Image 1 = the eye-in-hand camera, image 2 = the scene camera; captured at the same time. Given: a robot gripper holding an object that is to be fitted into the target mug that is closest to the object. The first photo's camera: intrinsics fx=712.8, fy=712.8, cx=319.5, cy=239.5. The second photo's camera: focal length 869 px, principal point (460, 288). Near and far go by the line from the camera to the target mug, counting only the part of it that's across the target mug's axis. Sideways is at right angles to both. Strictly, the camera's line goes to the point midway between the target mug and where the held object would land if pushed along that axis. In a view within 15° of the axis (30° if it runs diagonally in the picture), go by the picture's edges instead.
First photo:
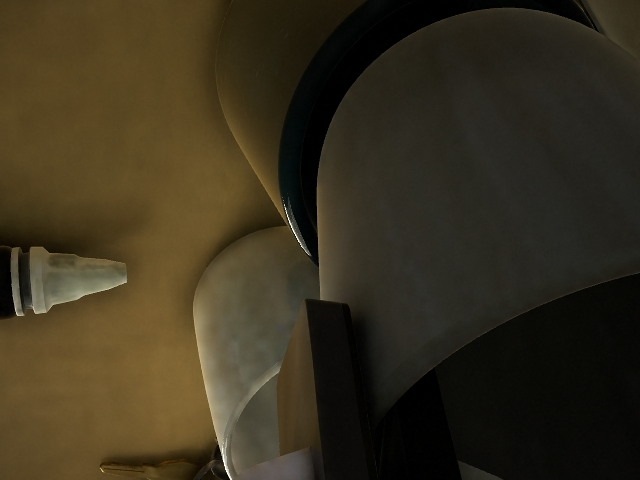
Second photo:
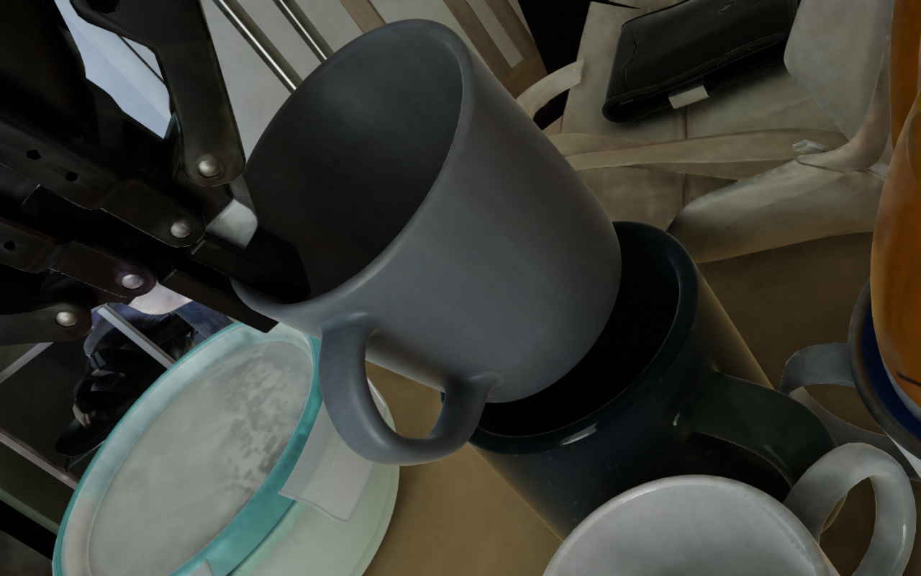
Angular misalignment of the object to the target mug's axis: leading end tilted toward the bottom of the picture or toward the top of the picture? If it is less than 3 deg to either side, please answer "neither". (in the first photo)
up
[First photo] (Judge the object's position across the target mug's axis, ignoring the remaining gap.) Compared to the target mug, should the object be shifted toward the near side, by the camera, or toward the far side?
Toward the far side, 5.8 mm.
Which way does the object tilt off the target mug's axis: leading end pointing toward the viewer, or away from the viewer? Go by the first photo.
away
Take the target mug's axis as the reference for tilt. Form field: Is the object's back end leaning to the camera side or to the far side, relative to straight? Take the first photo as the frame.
The back end leans 2° to the camera side.
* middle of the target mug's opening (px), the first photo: (456, 154)
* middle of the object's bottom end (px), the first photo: (475, 157)
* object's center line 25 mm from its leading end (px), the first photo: (506, 222)
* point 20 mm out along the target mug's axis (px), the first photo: (494, 185)
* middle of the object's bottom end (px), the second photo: (519, 294)
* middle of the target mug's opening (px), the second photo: (556, 324)
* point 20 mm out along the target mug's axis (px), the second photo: (525, 285)
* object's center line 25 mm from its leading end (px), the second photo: (473, 259)
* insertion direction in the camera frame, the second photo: [0.55, 0.65, 0.53]
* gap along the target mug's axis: 14.9 mm
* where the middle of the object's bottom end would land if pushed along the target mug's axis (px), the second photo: (542, 322)
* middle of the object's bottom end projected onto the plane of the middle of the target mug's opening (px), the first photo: (448, 136)
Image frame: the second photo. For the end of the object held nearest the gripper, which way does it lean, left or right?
left
